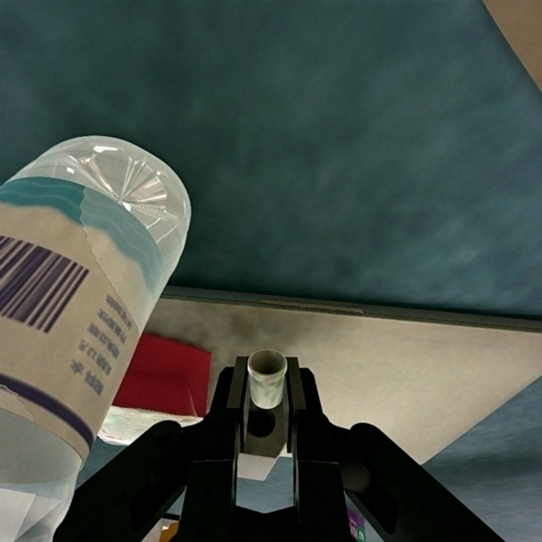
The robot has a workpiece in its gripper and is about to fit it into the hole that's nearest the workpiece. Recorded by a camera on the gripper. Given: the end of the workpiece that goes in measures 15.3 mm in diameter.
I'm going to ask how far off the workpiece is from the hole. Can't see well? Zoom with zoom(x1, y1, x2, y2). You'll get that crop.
zoom(190, 350, 320, 480)
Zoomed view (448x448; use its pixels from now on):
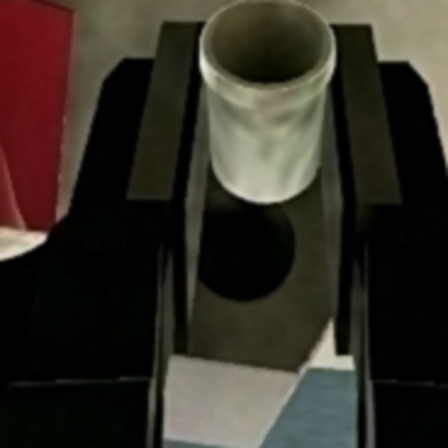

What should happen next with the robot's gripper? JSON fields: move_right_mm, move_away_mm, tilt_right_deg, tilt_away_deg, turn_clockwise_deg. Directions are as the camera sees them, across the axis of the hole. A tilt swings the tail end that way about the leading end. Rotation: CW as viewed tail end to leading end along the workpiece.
{"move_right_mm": 0.4, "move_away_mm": 0.1, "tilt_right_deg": 13, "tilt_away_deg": -12, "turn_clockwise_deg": 0}

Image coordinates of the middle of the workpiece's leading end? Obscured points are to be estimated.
(265, 164)

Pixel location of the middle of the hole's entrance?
(240, 241)

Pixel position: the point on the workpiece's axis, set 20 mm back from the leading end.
(267, 52)

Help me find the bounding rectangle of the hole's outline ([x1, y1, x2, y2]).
[185, 186, 295, 300]

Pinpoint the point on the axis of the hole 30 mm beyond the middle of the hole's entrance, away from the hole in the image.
(274, 147)

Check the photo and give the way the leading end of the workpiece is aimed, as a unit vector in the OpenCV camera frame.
[-0.02, 0.89, 0.45]

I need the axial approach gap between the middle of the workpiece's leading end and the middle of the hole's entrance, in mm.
25.2 mm

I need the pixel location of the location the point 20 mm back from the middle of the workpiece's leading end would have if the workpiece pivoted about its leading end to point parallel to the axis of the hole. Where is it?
(291, 89)

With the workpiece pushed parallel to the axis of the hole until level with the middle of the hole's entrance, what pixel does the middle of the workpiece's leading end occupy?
(238, 241)
